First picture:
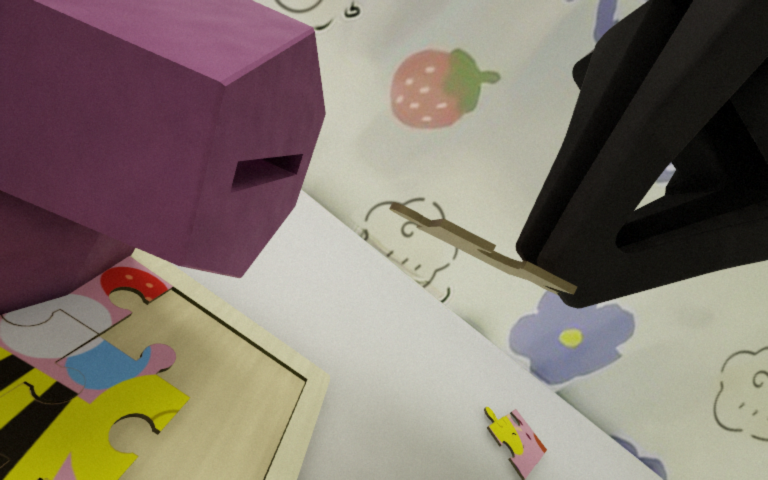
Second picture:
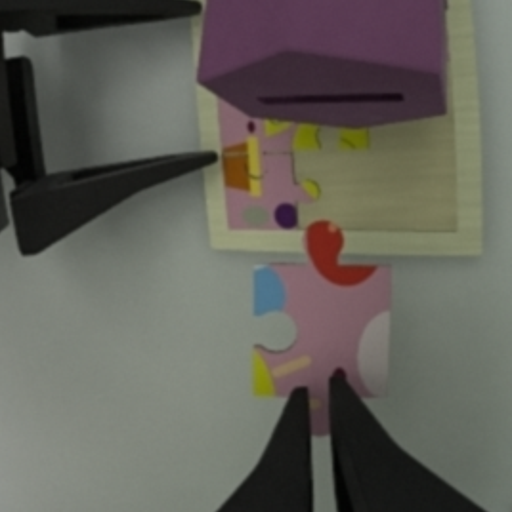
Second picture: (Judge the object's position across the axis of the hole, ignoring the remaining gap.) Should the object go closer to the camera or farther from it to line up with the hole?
Farther
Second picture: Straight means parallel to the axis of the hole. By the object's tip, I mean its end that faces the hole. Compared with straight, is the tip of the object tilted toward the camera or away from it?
The tip is tilted 3.3° toward the camera.
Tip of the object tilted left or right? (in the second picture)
Left
